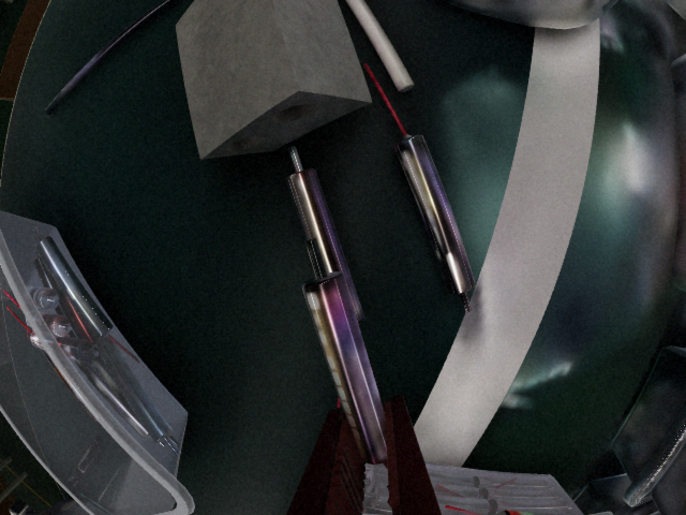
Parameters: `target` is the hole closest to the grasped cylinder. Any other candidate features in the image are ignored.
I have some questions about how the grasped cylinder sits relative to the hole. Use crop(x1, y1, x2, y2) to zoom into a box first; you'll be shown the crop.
crop(100, 40, 470, 410)
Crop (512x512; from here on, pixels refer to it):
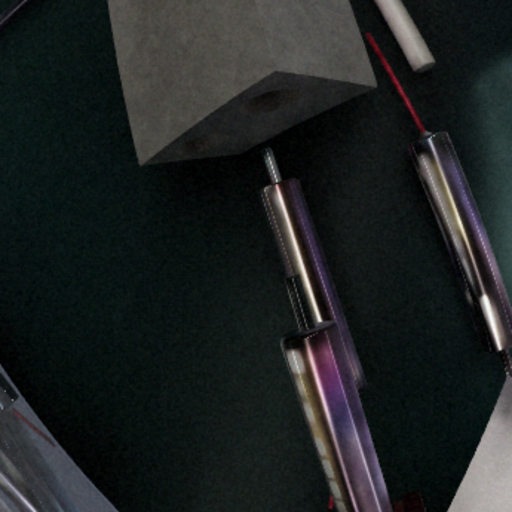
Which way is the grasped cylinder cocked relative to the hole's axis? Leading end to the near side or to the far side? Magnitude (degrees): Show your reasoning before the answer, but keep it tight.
If it were straight, the grasped cylinder would be seen about 95° from end-on
It's seen about 91° from end-on
Its tail end leans 95 - 91 = 4° to the near side, so its leading end points to the far side
Answer: 4 degrees to the far side
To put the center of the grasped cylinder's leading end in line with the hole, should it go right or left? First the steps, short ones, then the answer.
Leading end at x=291, y=275, hole at x=270, y=102
Gap along the axis ≈ 33.6 mm
Pushed straight in, it lands at x=243, y=104
Its miss has a component of 26.9 px left
Scale that way ≈ 5.28 px/mm
Offset = 26.9 / 5.28 = 5.1 mm
Answer: right
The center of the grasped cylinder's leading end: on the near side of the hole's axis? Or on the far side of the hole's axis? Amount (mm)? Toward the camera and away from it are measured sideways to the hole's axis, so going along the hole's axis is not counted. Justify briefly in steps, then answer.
Leading end at x=291, y=275, hole at x=270, y=102
Gap along the axis ≈ 33.6 mm
Pushed straight in, it lands at x=243, y=104
Its miss has a component of 5.7 px to the near side
Scale that way ≈ 1.57 px/mm
Offset = 5.7 / 1.57 = 3.6 mm
Answer: 3.6 mm to the near side
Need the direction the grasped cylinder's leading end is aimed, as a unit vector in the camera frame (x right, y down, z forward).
[-0.28, -0.95, -0.10]
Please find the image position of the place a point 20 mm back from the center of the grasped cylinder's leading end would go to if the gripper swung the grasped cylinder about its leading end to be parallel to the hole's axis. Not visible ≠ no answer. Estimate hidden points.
x=322, y=375
